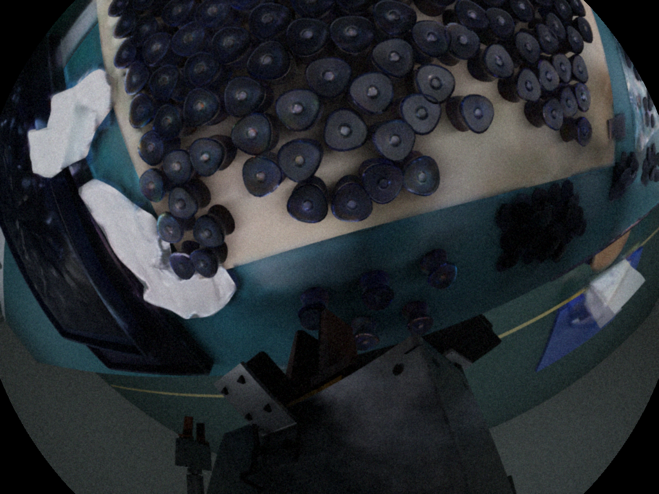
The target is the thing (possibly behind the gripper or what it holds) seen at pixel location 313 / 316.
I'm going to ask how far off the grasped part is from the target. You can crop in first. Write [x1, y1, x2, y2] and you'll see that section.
[260, 260, 360, 360]
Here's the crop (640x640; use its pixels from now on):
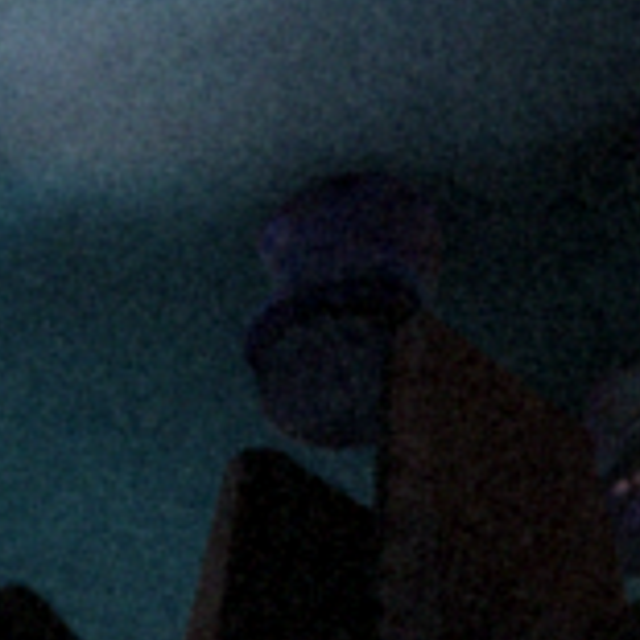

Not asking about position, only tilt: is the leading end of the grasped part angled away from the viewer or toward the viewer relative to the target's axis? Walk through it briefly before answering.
If it were straight, the grasped part would be seen about 46° from end-on
It's seen about 40° from end-on
Its tail end leans 46 - 40 = 6° toward the viewer, so its leading end points away from the viewer
=> away

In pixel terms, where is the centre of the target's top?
(344, 358)

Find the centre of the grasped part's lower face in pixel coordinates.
(343, 384)

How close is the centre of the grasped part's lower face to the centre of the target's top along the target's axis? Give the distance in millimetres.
4.7 mm

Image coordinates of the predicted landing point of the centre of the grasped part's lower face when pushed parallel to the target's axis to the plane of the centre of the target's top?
(345, 355)
